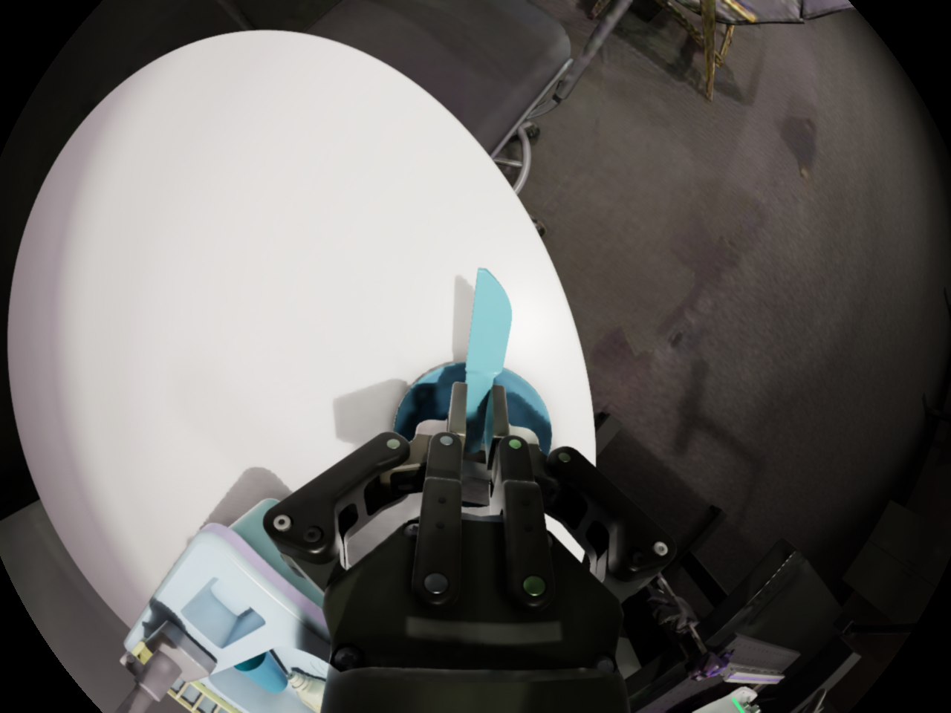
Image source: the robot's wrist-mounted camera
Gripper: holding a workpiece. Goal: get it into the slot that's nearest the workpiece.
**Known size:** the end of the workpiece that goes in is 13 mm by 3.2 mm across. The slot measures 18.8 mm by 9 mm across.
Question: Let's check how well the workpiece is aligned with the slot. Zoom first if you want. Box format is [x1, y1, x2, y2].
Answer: [410, 370, 510, 470]
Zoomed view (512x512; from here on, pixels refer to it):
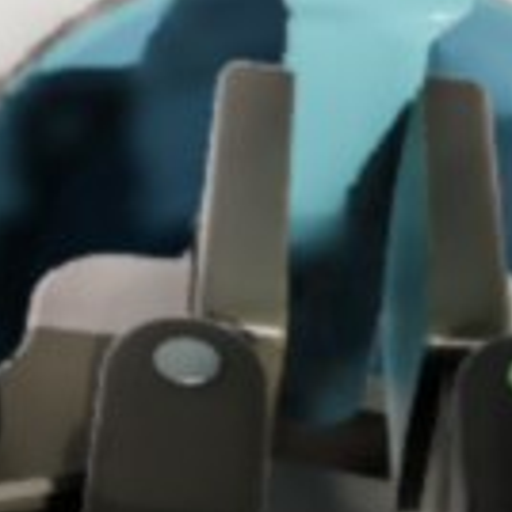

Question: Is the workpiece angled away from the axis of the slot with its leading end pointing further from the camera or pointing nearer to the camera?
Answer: Nearer

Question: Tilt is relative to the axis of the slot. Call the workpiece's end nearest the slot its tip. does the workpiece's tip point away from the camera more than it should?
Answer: no

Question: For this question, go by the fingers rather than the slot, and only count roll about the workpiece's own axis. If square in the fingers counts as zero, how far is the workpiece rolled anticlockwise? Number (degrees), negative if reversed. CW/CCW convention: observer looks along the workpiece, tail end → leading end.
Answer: -7
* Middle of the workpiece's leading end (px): (301, 416)
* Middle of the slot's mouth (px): (318, 434)
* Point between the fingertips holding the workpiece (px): (347, 157)
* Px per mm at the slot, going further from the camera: 7.4
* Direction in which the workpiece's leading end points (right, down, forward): [-0.11, 0.82, 0.55]
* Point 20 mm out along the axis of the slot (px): (339, 324)
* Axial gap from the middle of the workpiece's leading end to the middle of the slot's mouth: 2.9 mm
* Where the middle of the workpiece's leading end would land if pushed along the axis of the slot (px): (298, 431)
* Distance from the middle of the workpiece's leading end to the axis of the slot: 2.2 mm
